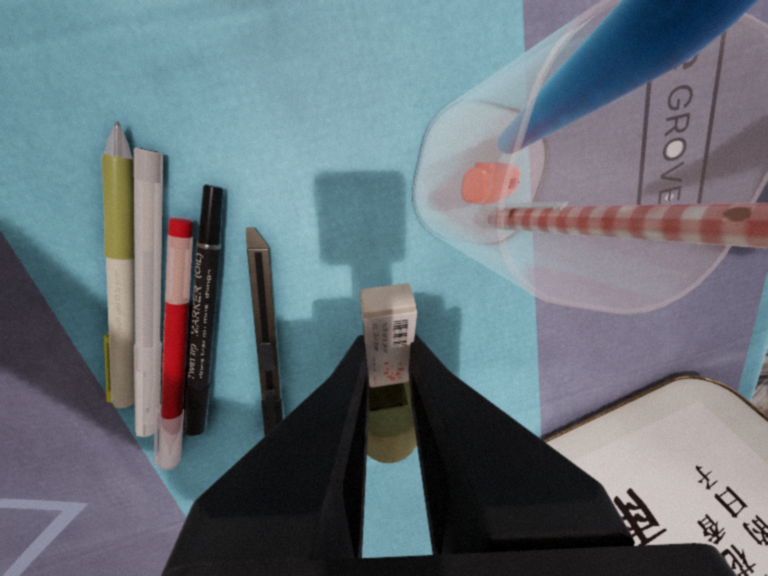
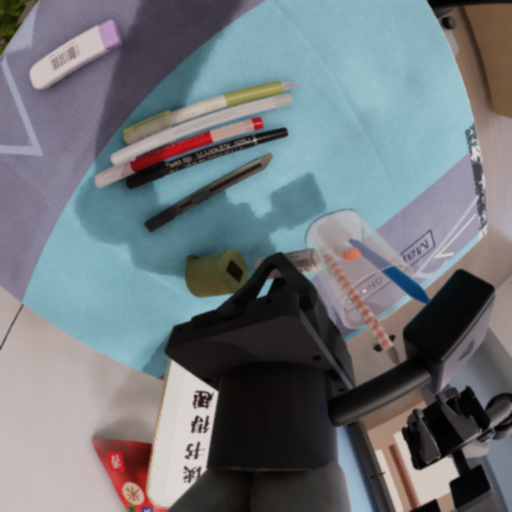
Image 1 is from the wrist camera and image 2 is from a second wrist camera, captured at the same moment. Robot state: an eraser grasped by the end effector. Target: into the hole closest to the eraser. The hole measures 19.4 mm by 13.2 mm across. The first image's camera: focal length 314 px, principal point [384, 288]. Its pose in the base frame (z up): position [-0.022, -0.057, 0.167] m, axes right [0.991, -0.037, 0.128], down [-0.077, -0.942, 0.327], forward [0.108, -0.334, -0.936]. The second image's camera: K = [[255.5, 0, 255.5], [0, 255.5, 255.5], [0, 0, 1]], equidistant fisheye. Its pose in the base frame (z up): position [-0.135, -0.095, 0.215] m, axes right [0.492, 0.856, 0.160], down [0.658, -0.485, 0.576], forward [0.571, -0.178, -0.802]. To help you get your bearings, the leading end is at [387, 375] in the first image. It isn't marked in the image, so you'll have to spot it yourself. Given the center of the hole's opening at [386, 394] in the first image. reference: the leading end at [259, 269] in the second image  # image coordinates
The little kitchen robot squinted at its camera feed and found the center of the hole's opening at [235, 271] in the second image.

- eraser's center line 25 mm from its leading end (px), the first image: [387, 343]
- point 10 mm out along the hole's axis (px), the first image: [385, 386]
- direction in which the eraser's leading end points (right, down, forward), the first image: [0.01, 0.66, 0.75]
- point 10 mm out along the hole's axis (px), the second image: [243, 269]
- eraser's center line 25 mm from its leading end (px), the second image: [286, 265]
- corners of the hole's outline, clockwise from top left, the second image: [230, 258], [243, 271], [239, 283], [225, 270]
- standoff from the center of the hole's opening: 27 mm
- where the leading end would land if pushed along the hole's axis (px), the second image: [234, 274]
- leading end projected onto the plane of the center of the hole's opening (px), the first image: [389, 400]

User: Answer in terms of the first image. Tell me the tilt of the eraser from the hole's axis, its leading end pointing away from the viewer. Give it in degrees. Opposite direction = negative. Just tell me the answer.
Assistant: 0

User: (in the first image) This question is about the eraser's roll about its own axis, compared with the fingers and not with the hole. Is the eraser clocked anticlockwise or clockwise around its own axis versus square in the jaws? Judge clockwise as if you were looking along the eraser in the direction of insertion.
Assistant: anticlockwise

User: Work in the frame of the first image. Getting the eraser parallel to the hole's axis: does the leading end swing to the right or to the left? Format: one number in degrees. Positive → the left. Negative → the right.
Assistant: -1

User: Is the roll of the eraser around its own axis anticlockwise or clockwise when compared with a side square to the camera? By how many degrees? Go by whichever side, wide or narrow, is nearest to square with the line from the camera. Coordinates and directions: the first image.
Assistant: anticlockwise, 9°

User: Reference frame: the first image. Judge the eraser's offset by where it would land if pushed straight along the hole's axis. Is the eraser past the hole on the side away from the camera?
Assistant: No

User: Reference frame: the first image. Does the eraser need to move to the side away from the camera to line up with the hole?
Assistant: Yes
